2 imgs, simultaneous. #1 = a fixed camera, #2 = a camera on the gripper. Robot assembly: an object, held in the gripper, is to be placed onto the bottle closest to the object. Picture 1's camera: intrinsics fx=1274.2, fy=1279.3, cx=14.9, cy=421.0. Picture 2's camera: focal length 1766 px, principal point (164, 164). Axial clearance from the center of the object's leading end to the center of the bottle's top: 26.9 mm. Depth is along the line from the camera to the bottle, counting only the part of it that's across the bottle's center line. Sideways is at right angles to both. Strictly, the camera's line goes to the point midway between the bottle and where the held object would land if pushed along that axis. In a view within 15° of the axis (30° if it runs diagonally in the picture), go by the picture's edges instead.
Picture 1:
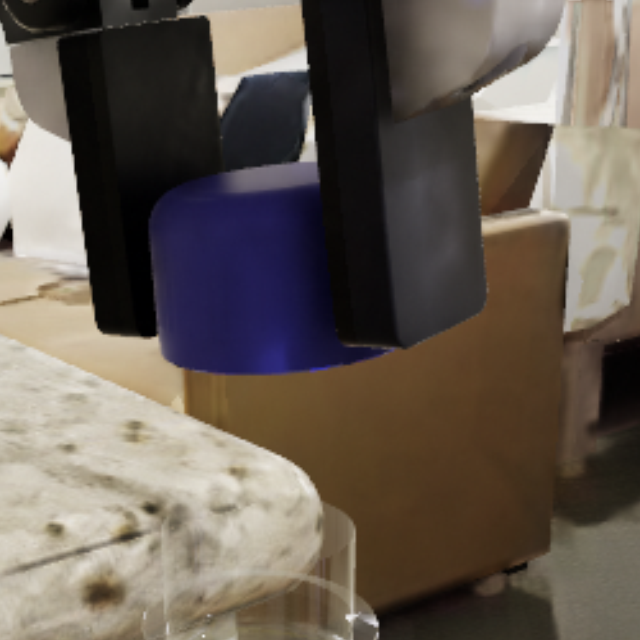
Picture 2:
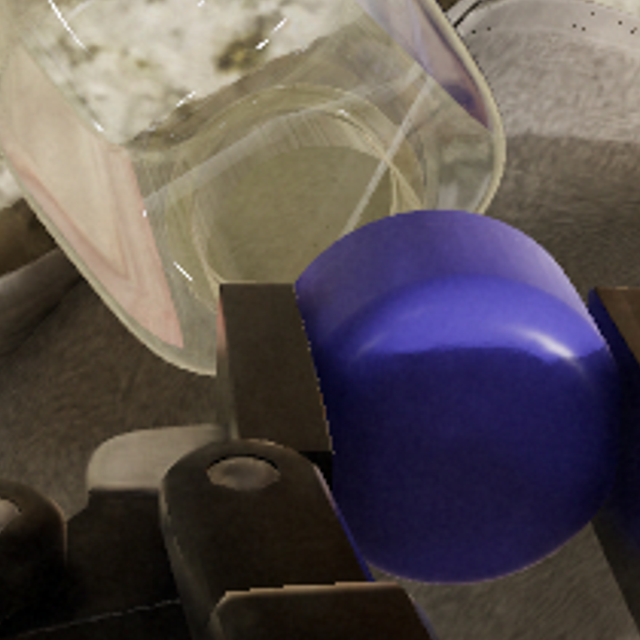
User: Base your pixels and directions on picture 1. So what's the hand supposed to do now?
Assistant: Tilt the object's back end 4° right, pivoting on its leading end. Shift the object 4.3 mm left and 4.3 mm away from the camera. Then push it straight on.
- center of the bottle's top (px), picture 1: (256, 526)
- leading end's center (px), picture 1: (287, 340)
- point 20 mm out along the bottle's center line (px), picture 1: (253, 383)
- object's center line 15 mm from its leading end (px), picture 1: (276, 219)
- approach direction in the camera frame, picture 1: [0.08, 0.95, 0.32]
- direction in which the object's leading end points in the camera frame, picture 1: [0.14, 0.95, 0.29]
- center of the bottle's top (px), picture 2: (318, 253)
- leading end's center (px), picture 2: (427, 356)
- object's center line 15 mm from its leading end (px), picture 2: (455, 426)
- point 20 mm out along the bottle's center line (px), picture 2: (354, 321)
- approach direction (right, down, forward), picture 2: [-0.10, -0.30, 0.95]
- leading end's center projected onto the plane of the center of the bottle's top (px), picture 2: (369, 261)
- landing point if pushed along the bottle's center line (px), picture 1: (289, 540)
